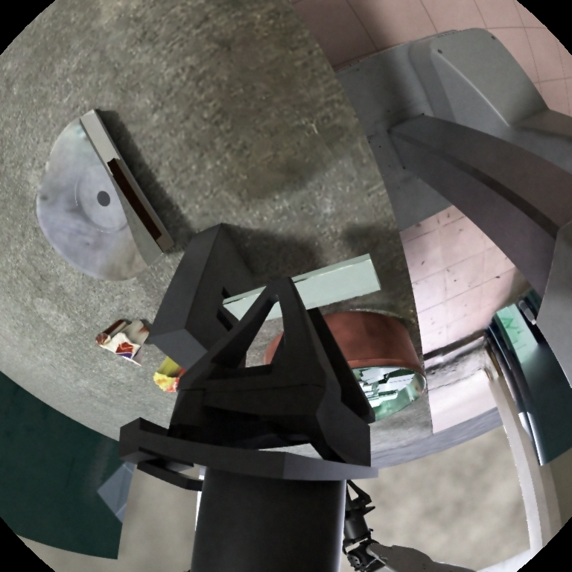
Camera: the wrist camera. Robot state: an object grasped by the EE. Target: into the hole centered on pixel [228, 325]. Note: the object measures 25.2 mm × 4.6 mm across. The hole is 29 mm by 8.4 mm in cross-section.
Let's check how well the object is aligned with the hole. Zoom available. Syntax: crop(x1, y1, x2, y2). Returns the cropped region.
crop(180, 200, 390, 410)
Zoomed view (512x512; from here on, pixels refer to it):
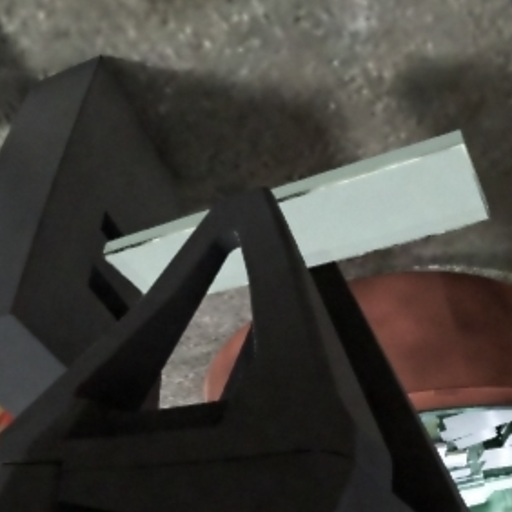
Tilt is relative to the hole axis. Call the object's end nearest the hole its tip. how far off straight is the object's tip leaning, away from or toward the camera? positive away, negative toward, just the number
+12°
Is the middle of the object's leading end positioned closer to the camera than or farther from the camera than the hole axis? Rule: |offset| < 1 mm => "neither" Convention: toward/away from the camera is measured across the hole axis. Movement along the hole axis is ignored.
Farther
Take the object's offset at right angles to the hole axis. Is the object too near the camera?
No
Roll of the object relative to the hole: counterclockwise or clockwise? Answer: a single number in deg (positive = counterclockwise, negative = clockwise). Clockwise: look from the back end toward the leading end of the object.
2
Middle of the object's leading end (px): x=131, y=275
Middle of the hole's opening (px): x=116, y=306
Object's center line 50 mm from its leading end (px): x=291, y=230
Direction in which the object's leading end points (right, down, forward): [-0.87, 0.27, 0.41]
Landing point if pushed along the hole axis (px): x=114, y=280
